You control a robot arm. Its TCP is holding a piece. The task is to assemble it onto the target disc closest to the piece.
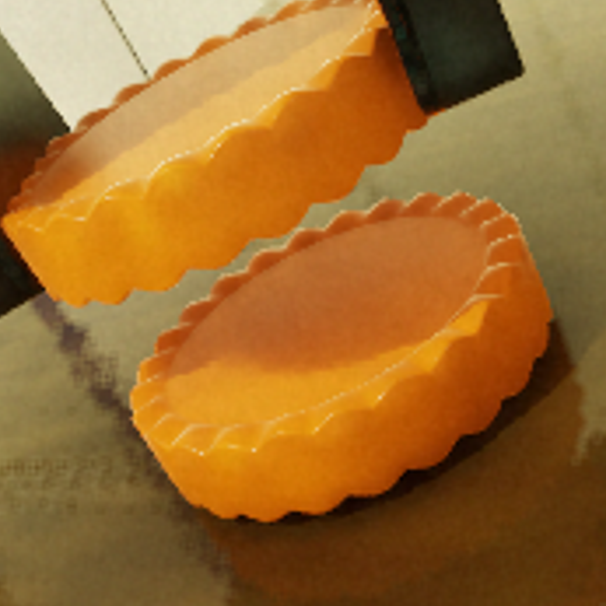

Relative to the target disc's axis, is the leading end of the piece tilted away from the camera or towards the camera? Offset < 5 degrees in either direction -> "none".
none
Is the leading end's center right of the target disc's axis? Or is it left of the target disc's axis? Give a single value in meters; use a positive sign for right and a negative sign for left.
-0.0002
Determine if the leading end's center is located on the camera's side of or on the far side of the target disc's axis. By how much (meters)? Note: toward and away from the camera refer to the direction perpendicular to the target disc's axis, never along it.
far side, 0.0017 m
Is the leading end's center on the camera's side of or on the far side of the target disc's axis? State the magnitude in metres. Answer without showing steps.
far side, 0.0017 m
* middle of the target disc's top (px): (315, 303)
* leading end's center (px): (239, 171)
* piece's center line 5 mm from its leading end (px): (204, 112)
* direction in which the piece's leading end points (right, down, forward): [0.49, 0.71, 0.51]
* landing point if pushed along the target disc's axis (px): (308, 297)
